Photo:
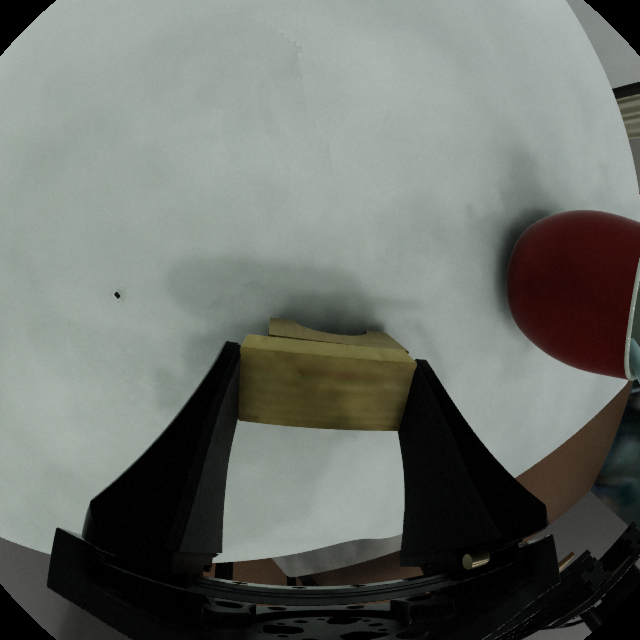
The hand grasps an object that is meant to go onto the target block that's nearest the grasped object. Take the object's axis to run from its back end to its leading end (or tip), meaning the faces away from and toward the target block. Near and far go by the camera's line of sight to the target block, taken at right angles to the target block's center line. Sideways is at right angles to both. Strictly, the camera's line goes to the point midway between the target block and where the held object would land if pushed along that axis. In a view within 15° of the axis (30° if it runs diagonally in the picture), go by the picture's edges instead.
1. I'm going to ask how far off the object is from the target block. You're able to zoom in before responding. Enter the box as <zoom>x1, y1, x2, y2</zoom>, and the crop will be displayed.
<zoom>150, 190, 500, 540</zoom>
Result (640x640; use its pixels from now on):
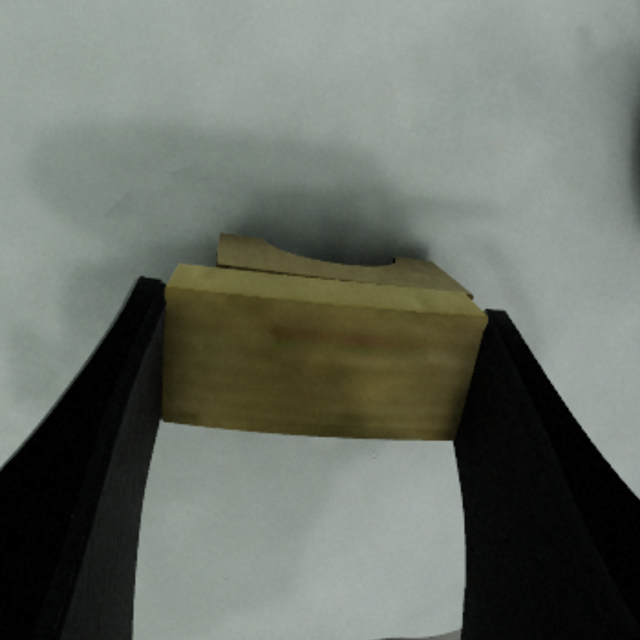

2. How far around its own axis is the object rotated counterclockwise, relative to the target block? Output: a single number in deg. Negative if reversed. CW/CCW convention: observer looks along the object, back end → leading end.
+2.5

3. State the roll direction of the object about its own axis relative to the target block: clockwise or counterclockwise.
Counterclockwise

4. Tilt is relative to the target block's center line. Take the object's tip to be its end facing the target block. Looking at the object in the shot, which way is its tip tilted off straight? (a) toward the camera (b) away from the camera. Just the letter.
b

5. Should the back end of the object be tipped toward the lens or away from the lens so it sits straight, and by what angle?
Away from the lens, 2.0°

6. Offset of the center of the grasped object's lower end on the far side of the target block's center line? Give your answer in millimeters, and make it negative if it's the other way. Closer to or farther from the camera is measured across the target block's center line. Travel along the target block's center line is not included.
-4.9

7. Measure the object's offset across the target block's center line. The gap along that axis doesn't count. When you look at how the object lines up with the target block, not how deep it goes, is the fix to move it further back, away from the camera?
Yes

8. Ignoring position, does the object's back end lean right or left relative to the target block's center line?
Left

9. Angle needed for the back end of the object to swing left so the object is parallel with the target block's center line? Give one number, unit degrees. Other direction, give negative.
-3.5
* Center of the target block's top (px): (341, 341)
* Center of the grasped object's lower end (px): (317, 342)
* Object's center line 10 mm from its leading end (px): (321, 364)
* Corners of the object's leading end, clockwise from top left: (178, 262), (464, 291), (436, 406), (172, 387)
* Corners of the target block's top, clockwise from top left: (215, 262), (476, 294), (444, 403), (200, 385)
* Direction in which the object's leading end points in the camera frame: [-0.08, -0.24, 0.97]
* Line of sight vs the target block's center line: 28.2°
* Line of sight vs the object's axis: 25.7°
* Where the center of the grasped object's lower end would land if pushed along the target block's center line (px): (313, 332)
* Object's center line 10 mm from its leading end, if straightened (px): (325, 364)
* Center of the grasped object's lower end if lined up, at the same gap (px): (346, 352)
